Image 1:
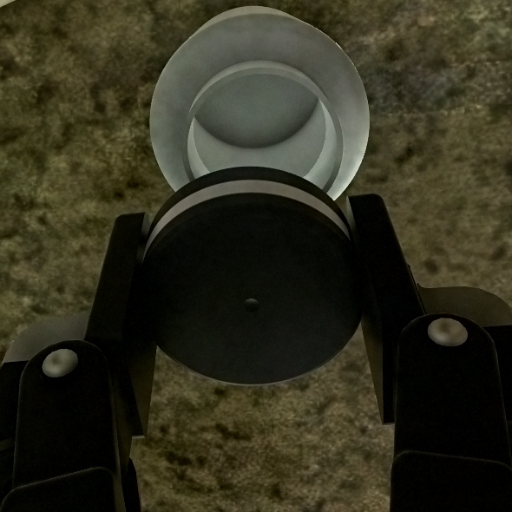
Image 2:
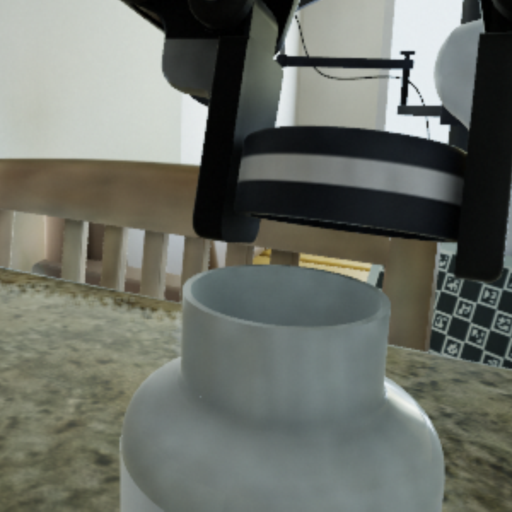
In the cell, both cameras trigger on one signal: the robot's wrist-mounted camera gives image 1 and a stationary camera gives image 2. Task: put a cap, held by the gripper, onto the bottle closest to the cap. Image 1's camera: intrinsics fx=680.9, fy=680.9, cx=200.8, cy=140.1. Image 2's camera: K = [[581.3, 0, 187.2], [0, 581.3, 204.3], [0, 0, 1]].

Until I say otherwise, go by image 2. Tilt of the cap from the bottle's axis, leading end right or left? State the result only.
Left
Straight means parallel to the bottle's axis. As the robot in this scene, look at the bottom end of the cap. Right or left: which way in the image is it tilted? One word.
left
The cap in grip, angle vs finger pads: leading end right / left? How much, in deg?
0°
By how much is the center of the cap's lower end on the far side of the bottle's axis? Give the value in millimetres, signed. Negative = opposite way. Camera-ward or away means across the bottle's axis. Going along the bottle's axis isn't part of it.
17.5
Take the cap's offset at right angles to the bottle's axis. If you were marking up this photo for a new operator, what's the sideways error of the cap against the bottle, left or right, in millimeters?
Right, 9.0 mm
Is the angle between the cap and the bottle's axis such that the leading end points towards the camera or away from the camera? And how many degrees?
13° towards
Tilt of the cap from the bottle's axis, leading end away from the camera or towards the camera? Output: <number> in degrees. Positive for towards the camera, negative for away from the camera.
13
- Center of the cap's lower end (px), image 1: (249, 255)
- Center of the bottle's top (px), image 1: (261, 148)
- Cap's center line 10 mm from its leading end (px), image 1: (250, 289)
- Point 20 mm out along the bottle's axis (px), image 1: (265, 175)
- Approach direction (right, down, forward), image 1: [0.06, -0.22, 0.98]
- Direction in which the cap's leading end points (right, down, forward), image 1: [0.04, -0.44, 0.90]
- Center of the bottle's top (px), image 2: (284, 291)
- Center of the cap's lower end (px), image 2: (343, 227)
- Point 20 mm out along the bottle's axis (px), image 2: (290, 163)
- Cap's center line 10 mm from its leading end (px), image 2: (350, 172)
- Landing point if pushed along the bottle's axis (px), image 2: (340, 266)
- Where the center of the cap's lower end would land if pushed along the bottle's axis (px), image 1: (248, 242)
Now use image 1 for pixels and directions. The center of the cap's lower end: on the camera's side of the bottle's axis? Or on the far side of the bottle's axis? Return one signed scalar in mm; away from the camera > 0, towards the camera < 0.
19.3
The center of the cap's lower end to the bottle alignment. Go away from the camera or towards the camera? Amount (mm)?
19.3 mm towards
